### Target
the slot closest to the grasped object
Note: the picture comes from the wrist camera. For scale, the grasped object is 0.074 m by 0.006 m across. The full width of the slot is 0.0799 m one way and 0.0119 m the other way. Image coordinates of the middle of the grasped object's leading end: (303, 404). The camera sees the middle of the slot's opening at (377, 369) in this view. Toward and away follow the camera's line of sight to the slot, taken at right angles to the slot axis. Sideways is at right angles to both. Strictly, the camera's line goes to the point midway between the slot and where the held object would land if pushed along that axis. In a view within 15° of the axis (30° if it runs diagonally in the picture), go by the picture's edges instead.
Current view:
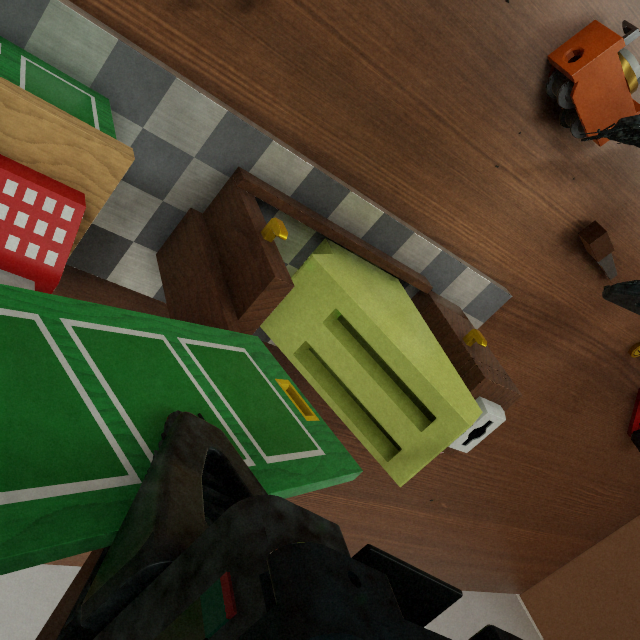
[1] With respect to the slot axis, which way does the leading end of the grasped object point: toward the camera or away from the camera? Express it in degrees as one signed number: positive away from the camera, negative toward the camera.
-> 6
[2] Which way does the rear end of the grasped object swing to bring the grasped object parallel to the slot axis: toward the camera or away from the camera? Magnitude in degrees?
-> away, 6°
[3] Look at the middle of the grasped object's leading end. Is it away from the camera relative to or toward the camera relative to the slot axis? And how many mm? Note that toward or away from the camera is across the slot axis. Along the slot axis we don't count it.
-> away, 1.6 mm
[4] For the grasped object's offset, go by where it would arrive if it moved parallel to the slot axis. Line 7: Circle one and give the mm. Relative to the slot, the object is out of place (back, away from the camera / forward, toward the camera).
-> Back, away from the camera, 1.6 mm
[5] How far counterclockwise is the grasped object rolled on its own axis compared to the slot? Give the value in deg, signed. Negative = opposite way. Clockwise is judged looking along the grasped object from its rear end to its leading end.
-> 1
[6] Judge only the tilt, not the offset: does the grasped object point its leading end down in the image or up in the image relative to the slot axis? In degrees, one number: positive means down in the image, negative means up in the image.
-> 12
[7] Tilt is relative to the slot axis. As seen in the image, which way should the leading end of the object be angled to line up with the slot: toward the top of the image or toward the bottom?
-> top
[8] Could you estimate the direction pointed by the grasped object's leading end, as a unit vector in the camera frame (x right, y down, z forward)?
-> [0.41, 0.13, 0.90]
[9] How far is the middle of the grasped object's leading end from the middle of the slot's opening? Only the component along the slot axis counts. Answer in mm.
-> 87.3 mm
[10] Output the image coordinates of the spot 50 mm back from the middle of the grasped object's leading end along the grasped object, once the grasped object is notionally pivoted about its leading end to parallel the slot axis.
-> (239, 436)
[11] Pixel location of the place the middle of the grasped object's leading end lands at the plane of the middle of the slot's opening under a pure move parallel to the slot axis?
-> (374, 369)
